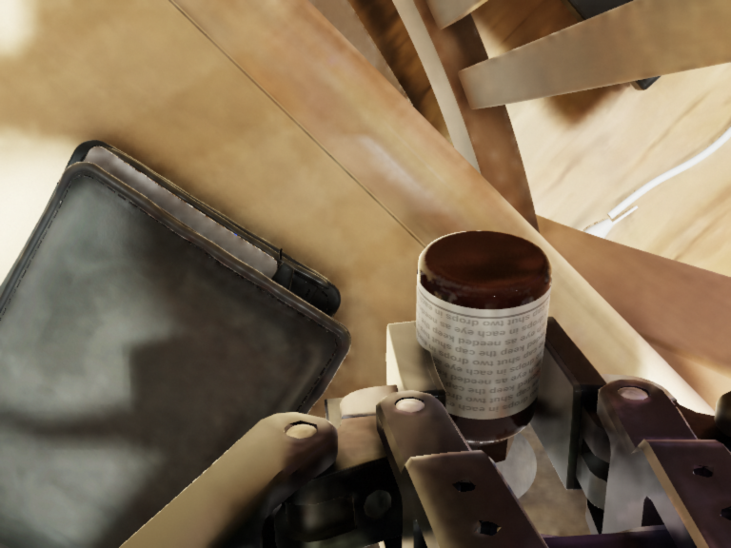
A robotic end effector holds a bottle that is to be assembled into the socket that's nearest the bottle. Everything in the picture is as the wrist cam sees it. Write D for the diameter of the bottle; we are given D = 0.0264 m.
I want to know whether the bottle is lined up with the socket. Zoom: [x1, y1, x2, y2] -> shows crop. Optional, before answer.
[280, 188, 640, 548]
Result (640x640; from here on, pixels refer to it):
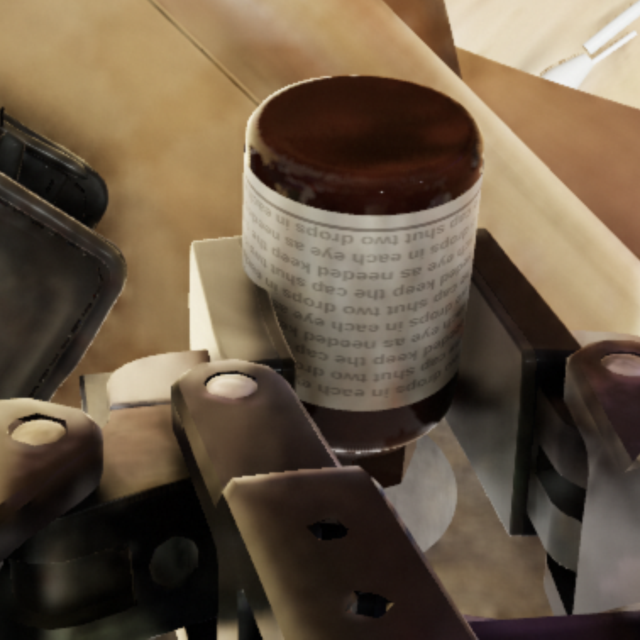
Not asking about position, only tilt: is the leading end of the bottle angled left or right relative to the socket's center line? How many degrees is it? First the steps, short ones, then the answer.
Leading end at [343, 447]
30 mm back along its center line: [356, 250]
If it were straight, that would be at [357, 259]
The difference has a component of 1.3 px left
At about 8.76 px/mm, that's 1.3 / 8.76 = 0.1 mm
Its back end leans asin(0.1 / 30) = 0° that way
Answer: 0 degrees
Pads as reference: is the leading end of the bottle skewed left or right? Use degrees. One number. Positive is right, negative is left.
1
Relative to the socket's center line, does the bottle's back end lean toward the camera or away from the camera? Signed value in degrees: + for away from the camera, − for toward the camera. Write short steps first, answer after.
If it were straight, the bottle would be seen about 45° from end-on
It's seen about 48° from end-on
Its back end leans 48 - 45 = 3° away from the camera, so its leading end points toward the camera
Answer: 3
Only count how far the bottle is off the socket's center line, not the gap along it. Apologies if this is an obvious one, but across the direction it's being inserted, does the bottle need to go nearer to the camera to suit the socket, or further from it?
nearer
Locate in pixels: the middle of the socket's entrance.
[340, 480]
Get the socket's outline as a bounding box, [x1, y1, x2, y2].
[226, 401, 457, 571]
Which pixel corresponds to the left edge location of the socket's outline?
[226, 467]
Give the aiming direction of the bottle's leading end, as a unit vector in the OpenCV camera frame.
[0.02, 0.87, 0.50]
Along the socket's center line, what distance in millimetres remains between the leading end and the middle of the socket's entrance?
2.5 mm
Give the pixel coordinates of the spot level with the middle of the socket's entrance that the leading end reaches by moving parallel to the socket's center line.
[342, 461]
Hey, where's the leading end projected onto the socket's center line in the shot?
[341, 466]
